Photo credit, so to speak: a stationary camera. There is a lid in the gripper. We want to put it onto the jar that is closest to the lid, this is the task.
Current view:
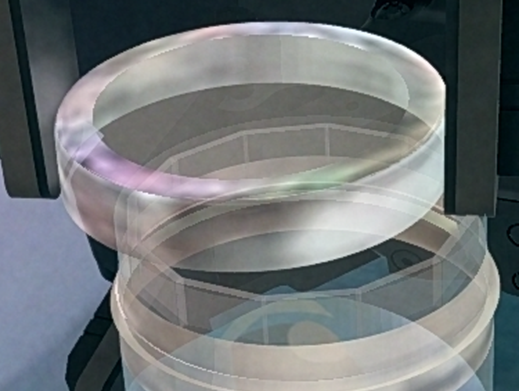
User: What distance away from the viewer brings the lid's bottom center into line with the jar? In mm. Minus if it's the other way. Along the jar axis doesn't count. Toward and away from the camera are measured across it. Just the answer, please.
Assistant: -9.2

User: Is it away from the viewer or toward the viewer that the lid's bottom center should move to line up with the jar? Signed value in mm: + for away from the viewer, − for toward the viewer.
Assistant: -9.2
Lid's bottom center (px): (251, 169)
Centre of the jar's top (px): (297, 207)
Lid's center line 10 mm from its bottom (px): (248, 107)
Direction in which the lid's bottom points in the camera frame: [0.13, 0.84, 0.53]
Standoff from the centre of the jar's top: 1.5 mm
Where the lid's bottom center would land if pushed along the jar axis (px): (252, 178)
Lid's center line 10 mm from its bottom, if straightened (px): (247, 107)
